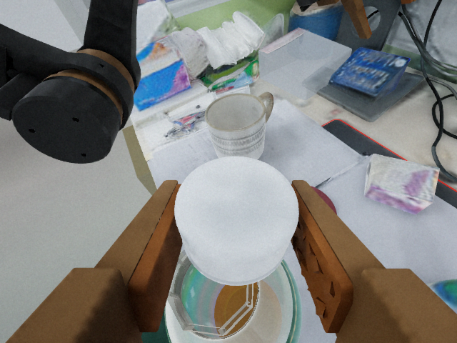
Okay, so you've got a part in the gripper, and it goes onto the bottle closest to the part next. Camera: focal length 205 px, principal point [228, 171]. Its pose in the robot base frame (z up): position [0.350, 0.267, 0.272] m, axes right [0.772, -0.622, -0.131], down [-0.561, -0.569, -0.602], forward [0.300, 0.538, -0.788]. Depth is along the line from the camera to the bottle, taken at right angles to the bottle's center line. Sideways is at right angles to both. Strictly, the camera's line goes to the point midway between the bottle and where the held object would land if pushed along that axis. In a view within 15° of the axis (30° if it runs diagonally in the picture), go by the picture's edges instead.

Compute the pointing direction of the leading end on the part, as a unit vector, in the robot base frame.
[-0.13, 0.03, -0.99]

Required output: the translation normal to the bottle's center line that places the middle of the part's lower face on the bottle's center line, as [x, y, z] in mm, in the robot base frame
[-14.1, -4.9, 0.0]

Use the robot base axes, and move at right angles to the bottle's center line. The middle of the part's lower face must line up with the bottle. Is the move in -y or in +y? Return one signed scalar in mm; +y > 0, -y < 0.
-4.9

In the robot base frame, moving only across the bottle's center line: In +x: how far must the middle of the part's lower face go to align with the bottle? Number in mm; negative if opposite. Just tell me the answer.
-14.1

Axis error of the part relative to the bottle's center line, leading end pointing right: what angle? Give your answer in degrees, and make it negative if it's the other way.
-7.9

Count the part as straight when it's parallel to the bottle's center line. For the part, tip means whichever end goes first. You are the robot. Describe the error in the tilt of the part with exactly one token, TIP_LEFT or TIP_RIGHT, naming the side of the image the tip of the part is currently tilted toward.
TIP_LEFT

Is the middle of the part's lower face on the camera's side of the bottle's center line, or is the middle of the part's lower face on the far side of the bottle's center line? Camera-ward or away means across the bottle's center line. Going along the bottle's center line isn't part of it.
Far side
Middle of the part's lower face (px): [235, 228]
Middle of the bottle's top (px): [209, 279]
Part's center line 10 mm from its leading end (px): [235, 210]
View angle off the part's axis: 25.6°
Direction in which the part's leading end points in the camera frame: [0.01, 0.66, 0.75]
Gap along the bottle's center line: 4.1 mm
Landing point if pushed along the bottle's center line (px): [236, 233]
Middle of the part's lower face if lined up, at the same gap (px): [205, 276]
